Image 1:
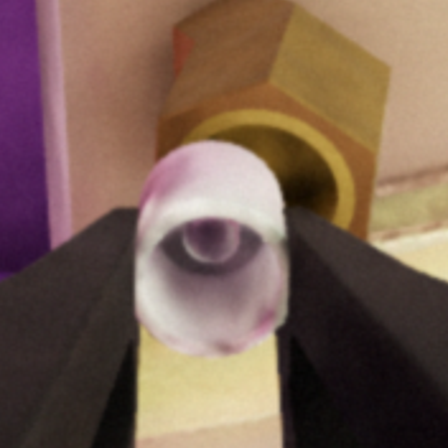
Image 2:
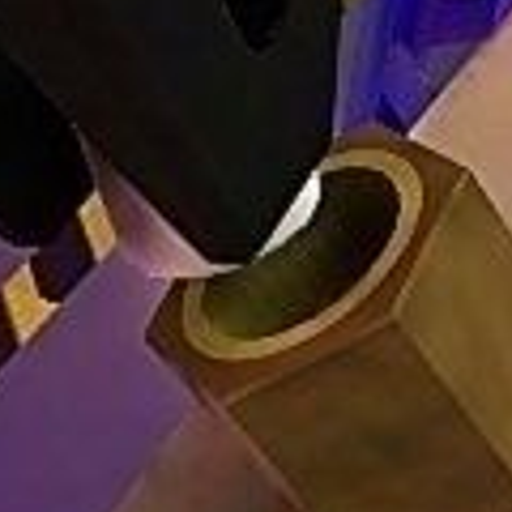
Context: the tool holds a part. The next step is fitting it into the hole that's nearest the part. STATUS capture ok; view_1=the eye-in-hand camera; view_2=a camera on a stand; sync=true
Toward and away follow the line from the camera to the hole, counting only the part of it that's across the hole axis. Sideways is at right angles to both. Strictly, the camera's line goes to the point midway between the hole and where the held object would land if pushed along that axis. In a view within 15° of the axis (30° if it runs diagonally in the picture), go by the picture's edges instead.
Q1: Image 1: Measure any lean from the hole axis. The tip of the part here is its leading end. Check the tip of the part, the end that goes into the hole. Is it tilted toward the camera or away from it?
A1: Away from it

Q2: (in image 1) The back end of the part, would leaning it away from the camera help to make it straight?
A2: Yes

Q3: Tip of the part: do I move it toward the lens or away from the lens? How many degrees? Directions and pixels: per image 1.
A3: Toward the lens, 15°

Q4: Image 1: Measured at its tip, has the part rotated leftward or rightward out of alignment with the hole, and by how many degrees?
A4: Leftward, 9°

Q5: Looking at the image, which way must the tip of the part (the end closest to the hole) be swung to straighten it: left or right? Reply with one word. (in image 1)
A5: right

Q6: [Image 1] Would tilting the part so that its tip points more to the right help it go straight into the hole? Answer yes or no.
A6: yes

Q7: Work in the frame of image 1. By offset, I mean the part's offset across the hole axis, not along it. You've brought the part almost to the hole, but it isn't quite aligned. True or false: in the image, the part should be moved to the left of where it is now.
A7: False

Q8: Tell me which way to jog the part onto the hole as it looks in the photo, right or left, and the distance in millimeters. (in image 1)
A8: Right, 4.8 millimeters

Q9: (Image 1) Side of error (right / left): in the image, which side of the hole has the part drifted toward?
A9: Left
